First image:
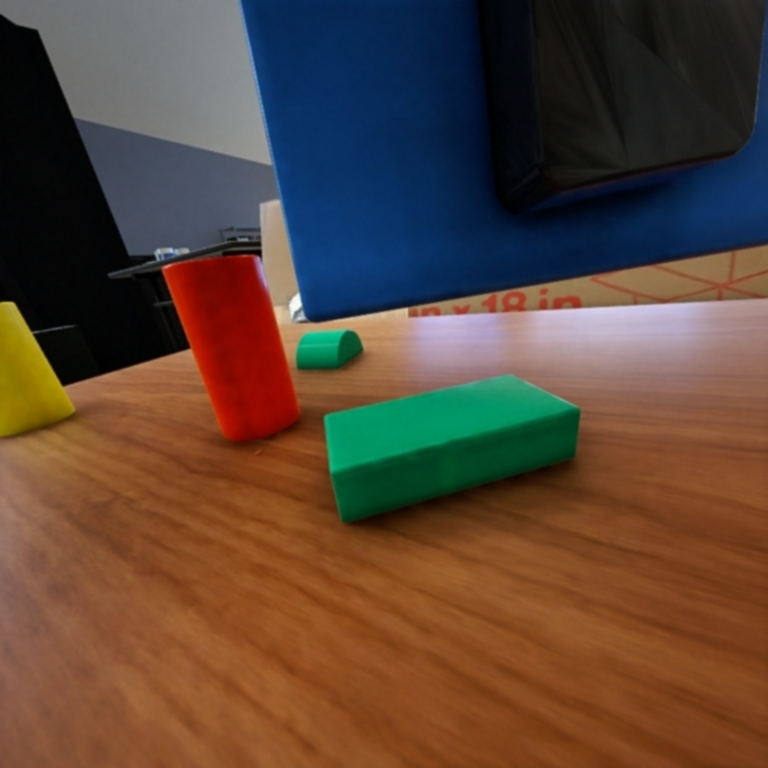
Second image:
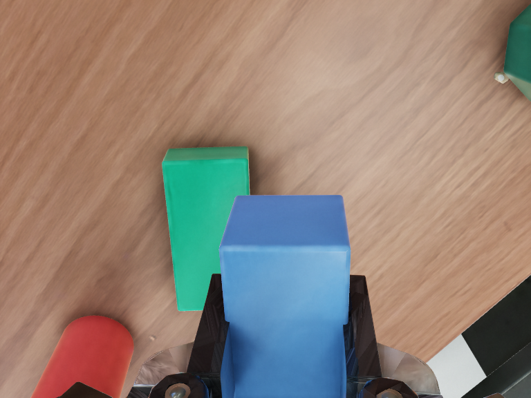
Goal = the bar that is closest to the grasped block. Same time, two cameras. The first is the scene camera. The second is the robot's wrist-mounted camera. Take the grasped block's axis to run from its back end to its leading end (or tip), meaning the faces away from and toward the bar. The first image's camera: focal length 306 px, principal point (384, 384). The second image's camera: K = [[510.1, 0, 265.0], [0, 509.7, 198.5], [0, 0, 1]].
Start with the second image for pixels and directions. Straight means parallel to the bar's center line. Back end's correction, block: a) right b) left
a

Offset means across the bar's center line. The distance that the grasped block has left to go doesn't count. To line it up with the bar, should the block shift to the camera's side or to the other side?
the other side

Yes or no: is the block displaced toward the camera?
Yes

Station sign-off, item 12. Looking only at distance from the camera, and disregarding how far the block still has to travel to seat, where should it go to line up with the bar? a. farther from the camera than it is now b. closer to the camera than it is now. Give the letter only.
a

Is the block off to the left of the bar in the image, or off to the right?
It's off to the right.

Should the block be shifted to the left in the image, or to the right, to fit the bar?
It should be shifted to the left.
